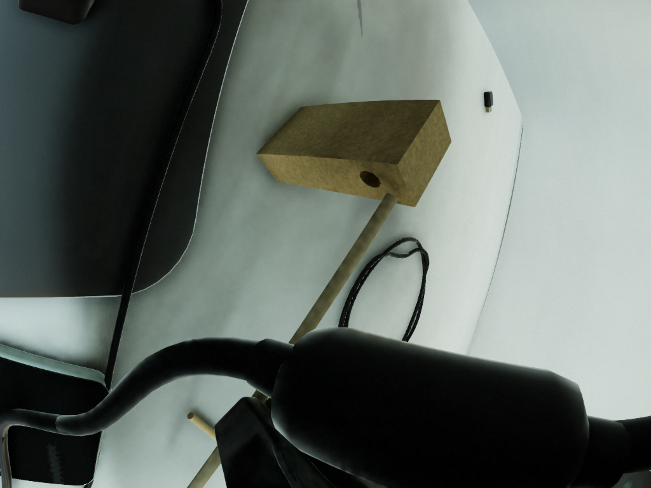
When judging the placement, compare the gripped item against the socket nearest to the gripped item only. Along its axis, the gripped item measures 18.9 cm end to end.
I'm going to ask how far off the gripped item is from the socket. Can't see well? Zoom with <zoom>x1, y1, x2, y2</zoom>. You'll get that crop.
<zoom>360, 100, 520, 260</zoom>
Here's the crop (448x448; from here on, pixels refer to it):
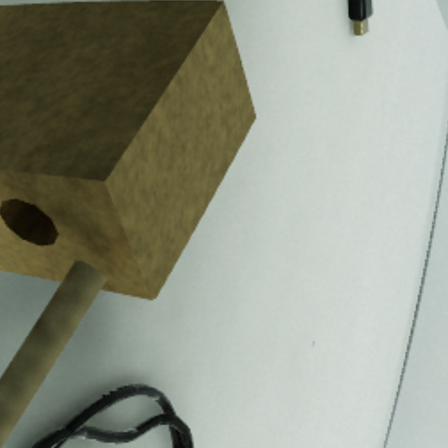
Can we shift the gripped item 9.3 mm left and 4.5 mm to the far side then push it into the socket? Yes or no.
No. Tilt the gripped item's back end 15° to the near side, pivoting on its leading end. Then make that move, and push it straight in.
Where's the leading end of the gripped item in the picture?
[90, 271]
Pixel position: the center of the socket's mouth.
[28, 222]
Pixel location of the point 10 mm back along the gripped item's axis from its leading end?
[45, 342]
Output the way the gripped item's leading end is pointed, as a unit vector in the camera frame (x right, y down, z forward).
[0.55, -0.84, 0.04]
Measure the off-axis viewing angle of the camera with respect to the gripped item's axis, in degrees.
74
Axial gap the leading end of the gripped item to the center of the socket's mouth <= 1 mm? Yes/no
no
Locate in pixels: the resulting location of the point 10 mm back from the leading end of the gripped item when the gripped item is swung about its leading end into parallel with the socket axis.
[49, 336]
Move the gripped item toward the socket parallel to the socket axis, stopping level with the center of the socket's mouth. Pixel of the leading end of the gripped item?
[104, 249]
